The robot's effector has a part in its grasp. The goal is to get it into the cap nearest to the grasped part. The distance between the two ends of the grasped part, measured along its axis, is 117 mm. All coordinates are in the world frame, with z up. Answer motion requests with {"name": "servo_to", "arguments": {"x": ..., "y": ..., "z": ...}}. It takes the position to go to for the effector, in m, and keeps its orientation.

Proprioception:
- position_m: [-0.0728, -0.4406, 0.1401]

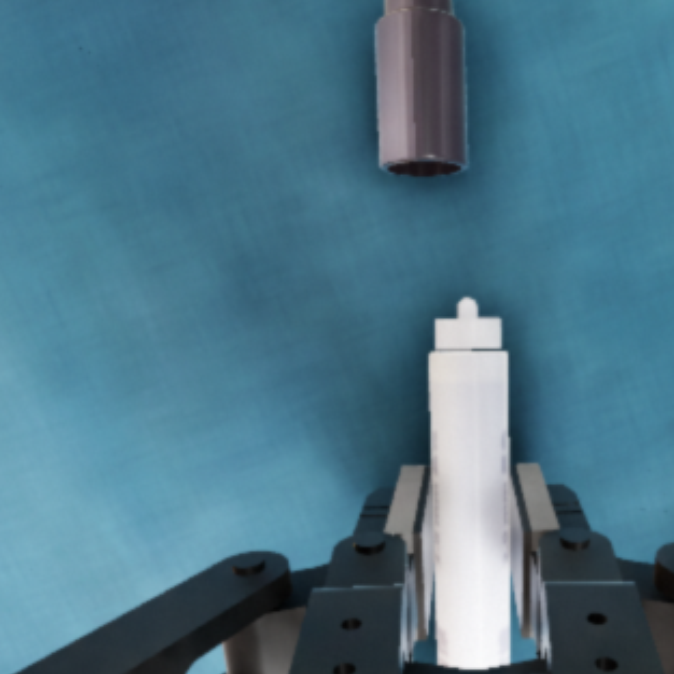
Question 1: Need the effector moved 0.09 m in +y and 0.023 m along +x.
{"name": "servo_to", "arguments": {"x": -0.0498, "y": -0.3506, "z": 0.1401}}
